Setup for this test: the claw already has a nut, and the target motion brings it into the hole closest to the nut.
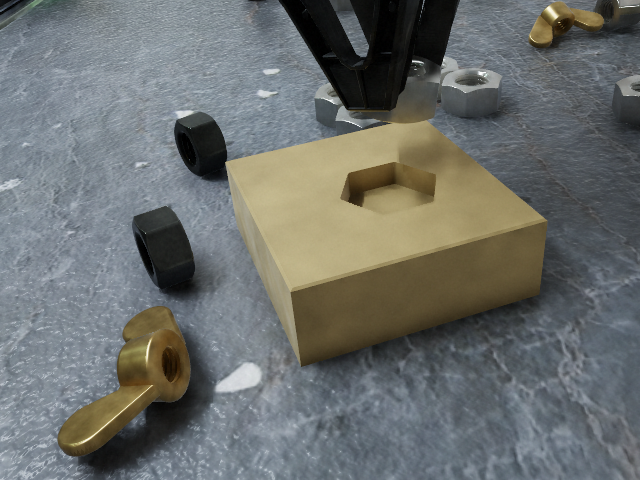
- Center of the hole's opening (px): (389, 186)
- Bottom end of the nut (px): (395, 108)
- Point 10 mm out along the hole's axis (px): (387, 155)
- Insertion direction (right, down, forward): [0.09, 0.83, 0.56]
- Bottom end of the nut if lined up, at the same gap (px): (387, 135)
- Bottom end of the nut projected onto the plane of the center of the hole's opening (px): (396, 157)
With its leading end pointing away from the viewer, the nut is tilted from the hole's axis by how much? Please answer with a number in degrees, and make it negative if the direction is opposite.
-1.0
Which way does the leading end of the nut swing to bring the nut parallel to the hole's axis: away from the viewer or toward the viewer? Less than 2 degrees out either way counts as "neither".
neither
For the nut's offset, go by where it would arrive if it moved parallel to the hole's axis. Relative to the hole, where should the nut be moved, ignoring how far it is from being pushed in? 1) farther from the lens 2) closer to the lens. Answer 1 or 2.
2
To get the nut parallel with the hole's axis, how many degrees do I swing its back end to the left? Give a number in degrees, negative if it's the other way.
+7.7
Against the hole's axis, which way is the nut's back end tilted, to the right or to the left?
Right
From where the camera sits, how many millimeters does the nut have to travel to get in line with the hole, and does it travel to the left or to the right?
2.6 mm, to the left
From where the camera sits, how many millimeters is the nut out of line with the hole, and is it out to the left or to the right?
2.6 mm, to the right
